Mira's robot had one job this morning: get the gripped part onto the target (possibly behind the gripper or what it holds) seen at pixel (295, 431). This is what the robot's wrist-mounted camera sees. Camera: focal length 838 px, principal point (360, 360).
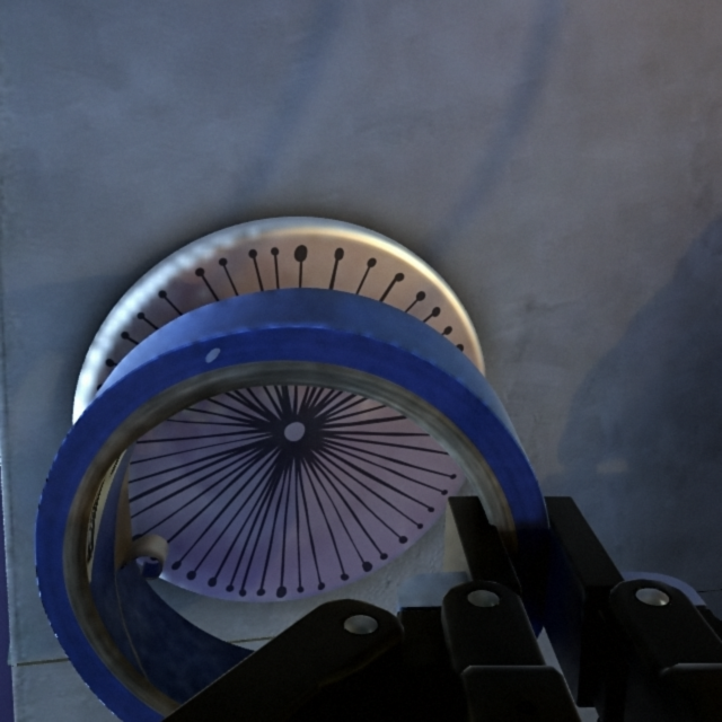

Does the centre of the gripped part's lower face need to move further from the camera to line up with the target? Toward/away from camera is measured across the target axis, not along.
Yes
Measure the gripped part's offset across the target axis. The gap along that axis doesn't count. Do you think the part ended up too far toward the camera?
Yes
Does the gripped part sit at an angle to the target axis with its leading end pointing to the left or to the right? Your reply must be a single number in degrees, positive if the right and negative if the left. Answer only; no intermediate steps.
13.4
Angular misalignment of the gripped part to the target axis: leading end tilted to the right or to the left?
Right
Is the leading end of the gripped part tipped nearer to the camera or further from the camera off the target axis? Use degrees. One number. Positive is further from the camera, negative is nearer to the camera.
7.7
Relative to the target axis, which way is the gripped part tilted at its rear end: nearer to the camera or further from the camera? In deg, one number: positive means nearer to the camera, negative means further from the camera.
7.7
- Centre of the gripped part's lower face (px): (301, 508)
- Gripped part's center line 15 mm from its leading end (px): (297, 548)
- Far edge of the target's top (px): (361, 582)
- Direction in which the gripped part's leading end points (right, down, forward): [-0.02, -0.34, 0.94]
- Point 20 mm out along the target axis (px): (314, 470)
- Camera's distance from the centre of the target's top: 20.9 cm
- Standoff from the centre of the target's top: 34.9 mm
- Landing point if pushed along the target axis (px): (270, 433)
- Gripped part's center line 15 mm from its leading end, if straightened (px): (318, 549)
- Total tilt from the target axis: 15.4 degrees
